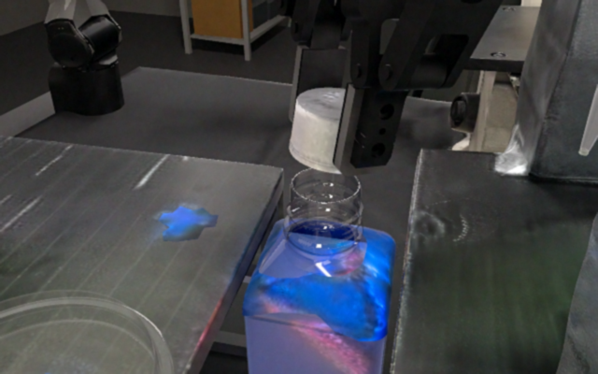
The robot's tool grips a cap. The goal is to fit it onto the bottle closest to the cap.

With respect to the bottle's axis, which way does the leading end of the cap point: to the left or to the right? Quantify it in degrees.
left, 6 deg
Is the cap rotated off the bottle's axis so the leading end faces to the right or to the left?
left
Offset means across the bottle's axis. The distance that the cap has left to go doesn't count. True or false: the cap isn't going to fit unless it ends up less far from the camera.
True
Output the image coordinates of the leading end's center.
(334, 151)
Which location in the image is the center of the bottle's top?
(325, 183)
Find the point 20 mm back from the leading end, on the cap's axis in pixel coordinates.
(340, 110)
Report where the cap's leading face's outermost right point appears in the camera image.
(379, 157)
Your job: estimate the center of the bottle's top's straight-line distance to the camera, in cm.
25.2 cm
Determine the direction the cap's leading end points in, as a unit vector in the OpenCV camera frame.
[-0.10, 0.86, 0.50]
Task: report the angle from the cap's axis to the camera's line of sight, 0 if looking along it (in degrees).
64 deg
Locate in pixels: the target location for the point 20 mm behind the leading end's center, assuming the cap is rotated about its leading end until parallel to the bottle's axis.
(335, 110)
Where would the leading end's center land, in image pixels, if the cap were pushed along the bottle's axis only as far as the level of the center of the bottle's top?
(333, 182)
